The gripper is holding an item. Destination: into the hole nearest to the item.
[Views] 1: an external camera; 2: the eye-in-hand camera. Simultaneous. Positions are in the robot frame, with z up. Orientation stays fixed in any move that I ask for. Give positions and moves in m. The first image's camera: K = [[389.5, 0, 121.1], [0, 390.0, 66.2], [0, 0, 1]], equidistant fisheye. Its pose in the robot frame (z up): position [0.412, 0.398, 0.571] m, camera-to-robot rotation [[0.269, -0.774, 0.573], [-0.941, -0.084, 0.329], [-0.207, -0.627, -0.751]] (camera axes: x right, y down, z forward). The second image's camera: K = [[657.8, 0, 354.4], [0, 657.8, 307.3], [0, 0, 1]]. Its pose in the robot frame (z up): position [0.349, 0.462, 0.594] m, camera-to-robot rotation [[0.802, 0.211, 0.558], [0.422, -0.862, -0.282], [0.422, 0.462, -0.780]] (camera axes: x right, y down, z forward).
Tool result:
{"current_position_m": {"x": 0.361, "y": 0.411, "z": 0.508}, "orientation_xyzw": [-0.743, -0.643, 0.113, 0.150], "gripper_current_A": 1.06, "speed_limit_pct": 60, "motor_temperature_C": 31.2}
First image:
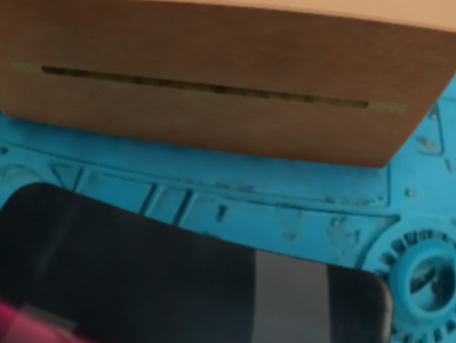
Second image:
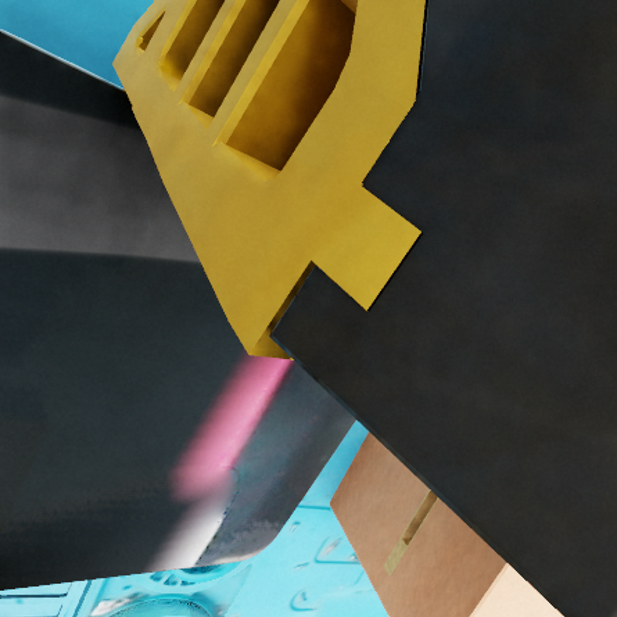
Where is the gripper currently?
{"x": 0.361, "y": 0.411, "z": 0.508}

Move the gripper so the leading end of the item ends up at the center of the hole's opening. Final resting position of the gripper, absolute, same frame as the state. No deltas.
{"x": 0.394, "y": 0.418, "z": 0.509}
